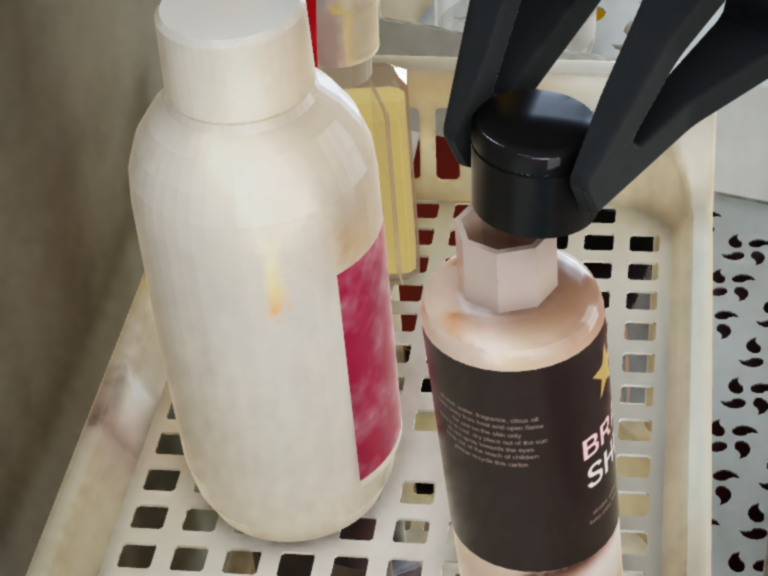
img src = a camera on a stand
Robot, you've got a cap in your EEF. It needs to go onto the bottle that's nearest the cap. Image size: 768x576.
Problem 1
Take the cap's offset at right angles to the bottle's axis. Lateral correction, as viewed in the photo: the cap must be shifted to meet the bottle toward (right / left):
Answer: Left
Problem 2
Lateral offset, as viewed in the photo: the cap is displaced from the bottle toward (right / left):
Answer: Right
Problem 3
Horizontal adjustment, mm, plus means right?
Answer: -6.3 mm
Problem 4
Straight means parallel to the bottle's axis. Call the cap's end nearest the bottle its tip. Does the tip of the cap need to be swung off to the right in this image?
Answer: Yes.
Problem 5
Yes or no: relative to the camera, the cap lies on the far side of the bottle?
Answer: No
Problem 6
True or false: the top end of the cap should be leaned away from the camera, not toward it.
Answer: False
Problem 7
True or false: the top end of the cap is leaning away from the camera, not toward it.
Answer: True
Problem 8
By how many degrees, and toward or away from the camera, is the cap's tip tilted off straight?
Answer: 2 degrees, toward the camera.
